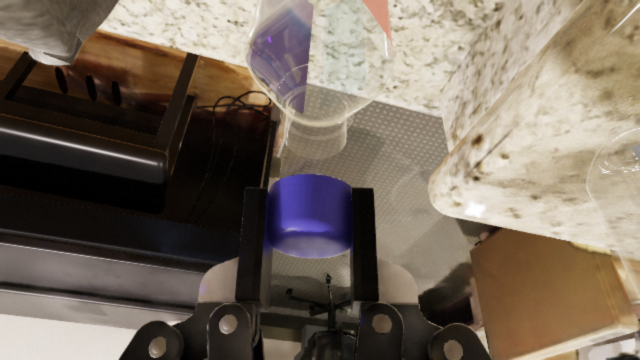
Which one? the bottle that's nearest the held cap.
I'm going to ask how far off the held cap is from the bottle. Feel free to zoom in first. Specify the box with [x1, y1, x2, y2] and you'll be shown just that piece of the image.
[240, 90, 440, 290]
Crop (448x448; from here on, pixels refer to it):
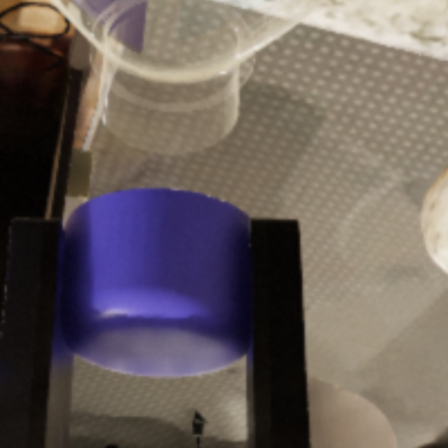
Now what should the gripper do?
Tilt the held cap's rear end 8 deg closer to the camera, pivoting on its leading end. Shift the held cap 2 mm farther from the camera. Then slide it straight on.
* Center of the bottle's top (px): [168, 110]
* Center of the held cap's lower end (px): [162, 234]
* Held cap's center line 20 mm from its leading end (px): [155, 352]
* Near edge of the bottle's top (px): [170, 59]
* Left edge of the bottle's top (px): [97, 106]
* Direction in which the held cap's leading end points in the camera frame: [0.04, -0.88, 0.48]
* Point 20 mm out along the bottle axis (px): [162, 199]
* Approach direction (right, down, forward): [0.04, -0.81, 0.59]
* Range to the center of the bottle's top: 16.5 cm
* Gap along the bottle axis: 28 mm
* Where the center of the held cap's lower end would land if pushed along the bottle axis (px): [169, 103]
